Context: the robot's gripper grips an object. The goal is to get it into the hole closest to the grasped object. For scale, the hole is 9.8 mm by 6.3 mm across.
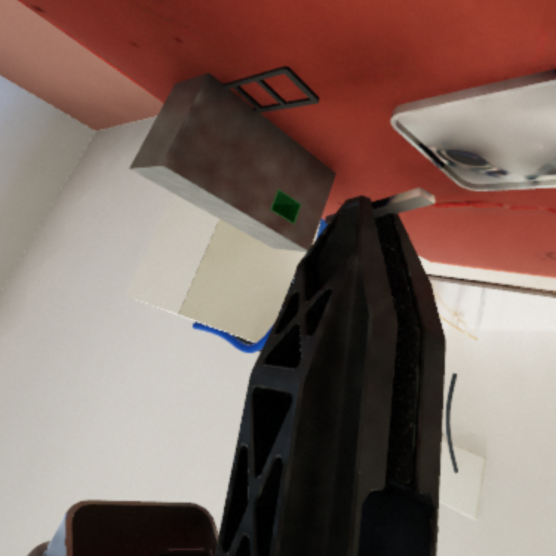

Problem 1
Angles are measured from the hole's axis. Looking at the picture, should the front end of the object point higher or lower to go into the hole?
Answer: higher

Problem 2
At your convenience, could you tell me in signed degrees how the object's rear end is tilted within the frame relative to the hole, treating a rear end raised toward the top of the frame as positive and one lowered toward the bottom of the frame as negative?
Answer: +13°

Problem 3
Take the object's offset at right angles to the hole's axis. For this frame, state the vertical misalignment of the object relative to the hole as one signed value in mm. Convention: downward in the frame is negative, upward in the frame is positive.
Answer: -4.2 mm

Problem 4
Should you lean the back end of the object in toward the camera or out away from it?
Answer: away

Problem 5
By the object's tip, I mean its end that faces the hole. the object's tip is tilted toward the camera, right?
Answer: no

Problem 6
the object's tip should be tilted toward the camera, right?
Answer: yes

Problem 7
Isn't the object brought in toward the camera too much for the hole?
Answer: Yes
